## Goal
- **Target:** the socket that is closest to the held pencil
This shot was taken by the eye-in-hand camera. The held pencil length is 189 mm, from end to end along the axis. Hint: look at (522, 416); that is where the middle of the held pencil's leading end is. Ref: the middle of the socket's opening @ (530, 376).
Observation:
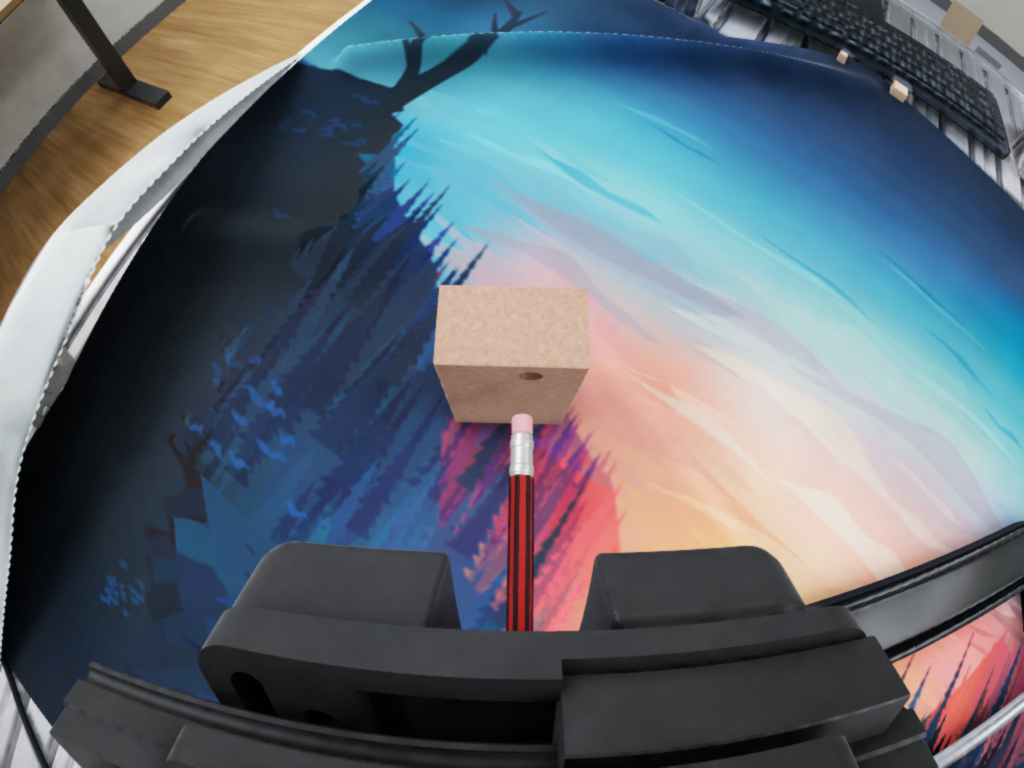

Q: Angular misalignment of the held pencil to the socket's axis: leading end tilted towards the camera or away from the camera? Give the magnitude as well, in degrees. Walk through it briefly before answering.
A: If it were straight, the held pencil would be seen about 77° from end-on
It's seen about 67° from end-on
Its rear end leans 77 - 67 = 10° towards the camera, so its leading end points away from the camera
Final answer: Away, 10 degrees

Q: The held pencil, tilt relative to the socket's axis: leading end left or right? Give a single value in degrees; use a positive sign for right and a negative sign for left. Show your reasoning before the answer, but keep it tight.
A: Leading end at (522, 416)
50 mm back along its center line: (520, 561)
If it were straight, that would be at (519, 562)
The difference has a component of 1.1 px right
At about 3.07 px/mm, that's 1.1 / 3.07 = 0.4 mm
Its rear end leans asin(0.4 / 50) = 0° that way
Final answer: 0

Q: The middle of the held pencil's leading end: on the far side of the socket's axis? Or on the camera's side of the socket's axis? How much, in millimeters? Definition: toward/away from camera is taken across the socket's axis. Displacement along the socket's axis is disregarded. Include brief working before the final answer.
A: Leading end at (522, 416), socket at (530, 376)
Gap along the axis ≈ 15.4 mm
Pushed straight in, it lands at (522, 374)
Its miss has a component of 1.5 px towards the camera
Scale that way ≈ 0.86 px/mm
Offset = 1.5 / 0.86 = 1.7 mm
Final answer: Camera's side, 1.7 mm

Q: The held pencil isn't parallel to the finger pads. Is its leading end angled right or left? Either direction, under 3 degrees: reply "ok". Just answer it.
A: ok
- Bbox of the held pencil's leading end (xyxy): [511, 412, 532, 420]
